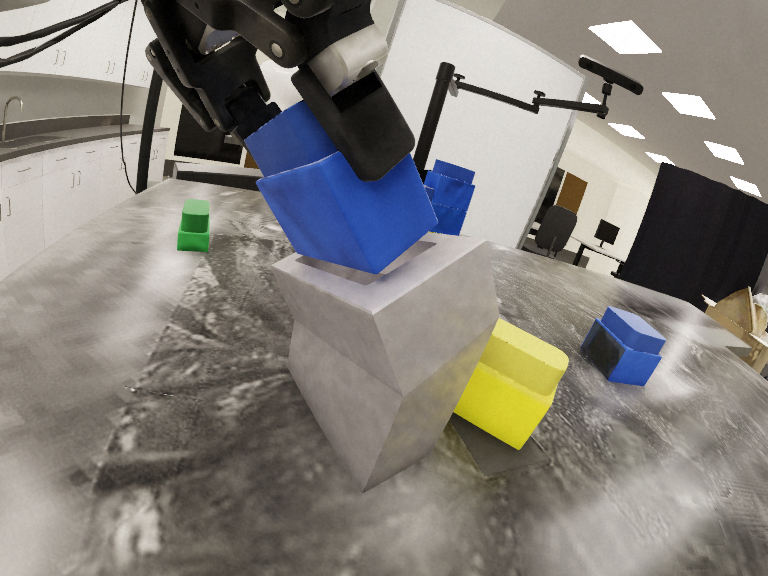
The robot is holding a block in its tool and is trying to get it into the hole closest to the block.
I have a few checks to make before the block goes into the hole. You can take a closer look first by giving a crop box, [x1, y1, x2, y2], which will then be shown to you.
[240, 70, 560, 390]
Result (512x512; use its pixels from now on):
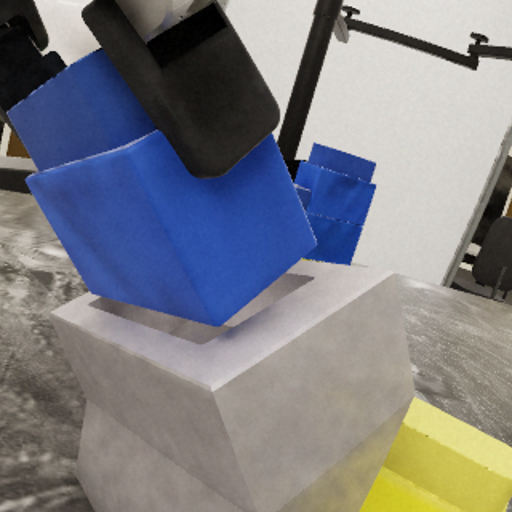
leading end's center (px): (188, 271)
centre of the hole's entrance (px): (185, 292)
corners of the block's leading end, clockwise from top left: (89, 294), (170, 235), (320, 243), (218, 328)
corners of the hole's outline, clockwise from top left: (86, 304), (175, 258), (317, 277), (201, 345)
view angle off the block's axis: 69°
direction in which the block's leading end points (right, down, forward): [0.40, 0.77, 0.49]
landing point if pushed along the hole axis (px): (197, 295)
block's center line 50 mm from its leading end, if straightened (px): (122, 76)
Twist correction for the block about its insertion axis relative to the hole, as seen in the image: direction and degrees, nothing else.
clockwise 2°
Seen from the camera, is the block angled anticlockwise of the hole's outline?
Yes
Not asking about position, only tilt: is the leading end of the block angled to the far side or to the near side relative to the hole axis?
far side
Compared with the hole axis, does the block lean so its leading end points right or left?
right
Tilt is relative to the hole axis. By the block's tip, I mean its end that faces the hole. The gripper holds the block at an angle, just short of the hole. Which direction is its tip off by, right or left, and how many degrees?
Right, 8 degrees
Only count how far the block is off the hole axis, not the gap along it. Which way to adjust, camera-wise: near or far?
Far.
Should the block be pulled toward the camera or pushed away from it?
pushed
